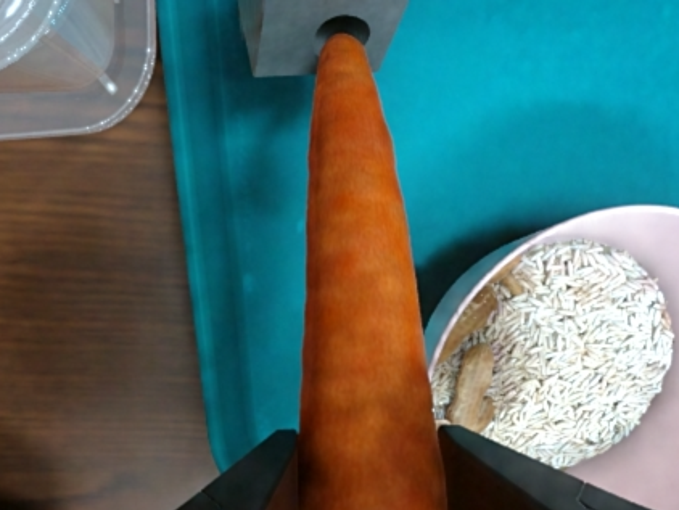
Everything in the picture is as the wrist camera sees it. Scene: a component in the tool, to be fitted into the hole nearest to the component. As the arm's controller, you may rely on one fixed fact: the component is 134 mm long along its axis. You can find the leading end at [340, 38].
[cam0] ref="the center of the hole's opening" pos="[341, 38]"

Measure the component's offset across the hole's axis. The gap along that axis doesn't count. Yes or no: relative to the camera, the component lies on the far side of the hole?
No

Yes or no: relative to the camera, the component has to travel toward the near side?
No

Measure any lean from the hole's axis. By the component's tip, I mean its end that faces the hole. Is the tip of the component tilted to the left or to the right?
The tip is tilted to the right.

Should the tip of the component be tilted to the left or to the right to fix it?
The tip should be tilted to the left.

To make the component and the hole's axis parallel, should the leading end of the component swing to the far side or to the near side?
Near side
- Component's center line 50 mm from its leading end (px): [353, 246]
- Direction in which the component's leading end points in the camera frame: [-0.04, -0.99, 0.16]
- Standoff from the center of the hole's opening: 2.1 mm
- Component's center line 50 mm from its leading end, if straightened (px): [389, 242]
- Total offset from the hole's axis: 2.5 mm
